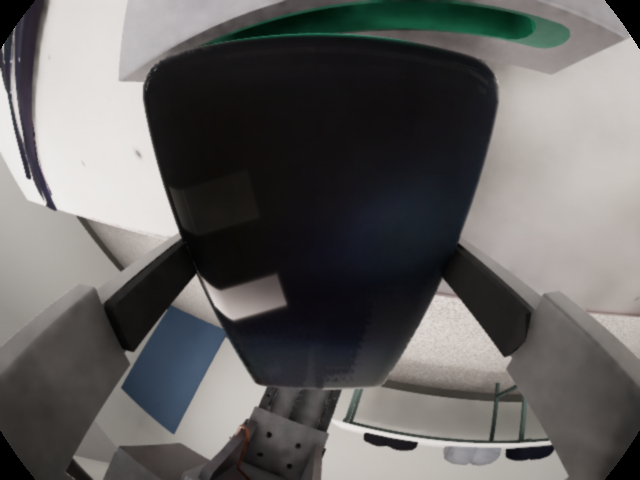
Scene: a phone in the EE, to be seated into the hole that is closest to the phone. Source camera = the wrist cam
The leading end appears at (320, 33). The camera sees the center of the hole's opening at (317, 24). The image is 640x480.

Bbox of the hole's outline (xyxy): [163, 21, 544, 70]
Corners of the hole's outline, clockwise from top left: (163, 65), (544, 21), (523, 42), (194, 70)
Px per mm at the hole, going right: 5.1
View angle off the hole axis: 63°
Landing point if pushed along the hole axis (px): (320, 25)
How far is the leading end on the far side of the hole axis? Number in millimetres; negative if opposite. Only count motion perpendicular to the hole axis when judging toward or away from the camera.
0.5
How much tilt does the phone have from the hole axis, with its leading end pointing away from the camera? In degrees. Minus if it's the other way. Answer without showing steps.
-17
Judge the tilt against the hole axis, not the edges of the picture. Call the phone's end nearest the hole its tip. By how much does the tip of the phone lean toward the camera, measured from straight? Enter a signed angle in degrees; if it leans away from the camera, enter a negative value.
17°
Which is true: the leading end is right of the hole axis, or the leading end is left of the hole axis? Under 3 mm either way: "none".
none
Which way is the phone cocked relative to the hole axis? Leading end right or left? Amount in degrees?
Right, 1°
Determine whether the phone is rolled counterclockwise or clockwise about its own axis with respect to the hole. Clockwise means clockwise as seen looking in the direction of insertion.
Clockwise
